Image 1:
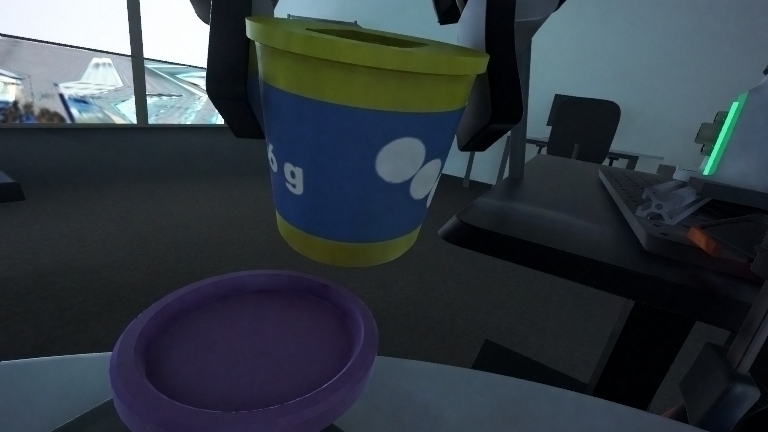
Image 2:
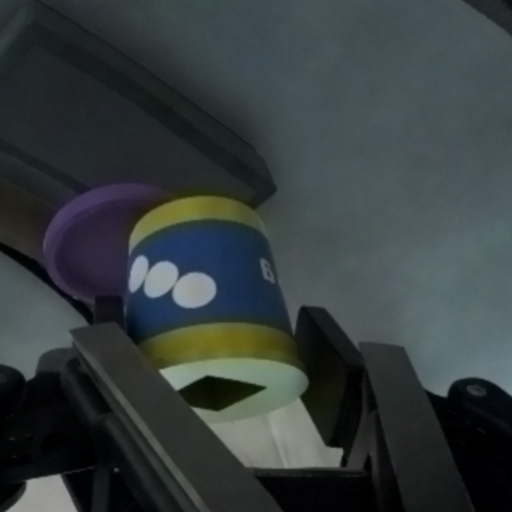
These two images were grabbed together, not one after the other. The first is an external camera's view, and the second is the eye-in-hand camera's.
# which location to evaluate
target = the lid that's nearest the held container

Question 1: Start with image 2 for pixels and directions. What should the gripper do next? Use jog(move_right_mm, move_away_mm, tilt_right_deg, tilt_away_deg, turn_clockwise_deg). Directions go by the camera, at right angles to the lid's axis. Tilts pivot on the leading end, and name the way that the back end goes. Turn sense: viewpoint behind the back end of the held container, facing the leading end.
jog(-22.5, 19.8, 4, -12, 0)
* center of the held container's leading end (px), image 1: (349, 224)
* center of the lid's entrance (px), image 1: (261, 323)
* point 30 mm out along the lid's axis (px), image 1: (266, 189)
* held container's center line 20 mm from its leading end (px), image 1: (356, 156)
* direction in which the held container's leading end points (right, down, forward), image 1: [-0.14, 0.85, 0.51]
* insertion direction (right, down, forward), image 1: [-0.14, 0.94, 0.31]
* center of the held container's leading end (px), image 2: (196, 235)
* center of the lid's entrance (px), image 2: (123, 256)
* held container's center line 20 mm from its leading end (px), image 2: (203, 298)
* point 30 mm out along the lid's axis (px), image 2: (131, 330)
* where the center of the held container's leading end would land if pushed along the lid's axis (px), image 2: (188, 199)
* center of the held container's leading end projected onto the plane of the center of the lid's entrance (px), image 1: (343, 274)

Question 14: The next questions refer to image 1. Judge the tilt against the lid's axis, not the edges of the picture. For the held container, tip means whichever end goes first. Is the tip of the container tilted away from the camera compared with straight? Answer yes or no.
yes

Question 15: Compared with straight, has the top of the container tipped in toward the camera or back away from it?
It has tipped 12 degrees in toward the camera.
